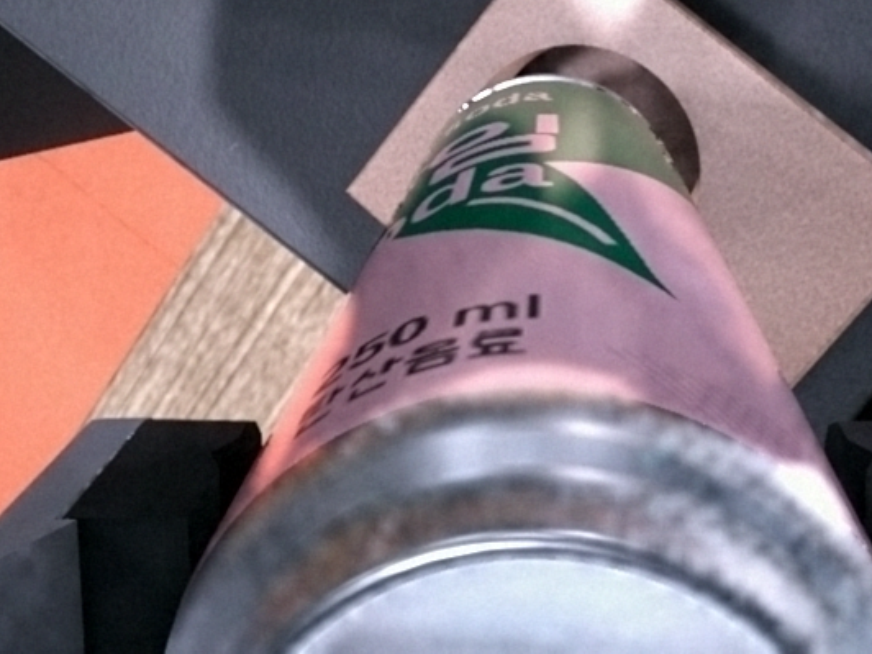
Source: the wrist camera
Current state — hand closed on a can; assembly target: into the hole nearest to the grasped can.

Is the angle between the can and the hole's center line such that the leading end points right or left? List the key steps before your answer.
Leading end at [547, 198]
50 mm back along its center line: [545, 296]
If it were straight, that would be at [488, 267]
The difference has a component of 56.2 px right
At about 6.52 px/mm, that's 56.2 / 6.52 = 8.6 mm
Its rear end leans asin(8.6 / 50) = 10° that way, so its leading end points left
Answer: Left

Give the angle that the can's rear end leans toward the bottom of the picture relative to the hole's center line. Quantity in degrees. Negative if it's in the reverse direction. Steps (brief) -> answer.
Leading end at [547, 198]
50 mm back along its center line: [545, 296]
If it were straight, that would be at [488, 267]
The difference has a component of 27.5 px toward the bottom of the picture
At about 6.61 px/mm, that's 27.5 / 6.61 = 4.2 mm
Its rear end leans asin(4.2 / 50) = 5° that way, so its leading end points toward the top of the picture
Answer: 5

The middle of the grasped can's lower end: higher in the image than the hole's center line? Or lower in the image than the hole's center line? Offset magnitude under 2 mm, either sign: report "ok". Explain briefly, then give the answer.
Leading end at [547, 198], hole at [575, 167]
Gap along the axis ≈ 14.1 mm
Pushed straight in, it lands at [558, 185]
Its miss has a component of 18.1 px toward the bottom of the picture
Scale that way ≈ 4.55 px/mm
Offset = 18.1 / 4.55 = 4.0 mm
Answer: Lower

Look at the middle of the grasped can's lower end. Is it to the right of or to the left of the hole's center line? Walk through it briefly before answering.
Leading end at [547, 198], hole at [575, 167]
Gap along the axis ≈ 14.1 mm
Pushed straight in, it lands at [558, 185]
Its miss has a component of 16.6 px left
Scale that way ≈ 4.52 px/mm
Offset = 16.6 / 4.52 = 3.7 mm
Answer: Left
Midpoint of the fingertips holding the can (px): [542, 482]
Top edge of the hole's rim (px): [575, 44]
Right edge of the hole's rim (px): [700, 172]
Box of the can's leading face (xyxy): [421, 73, 674, 319]
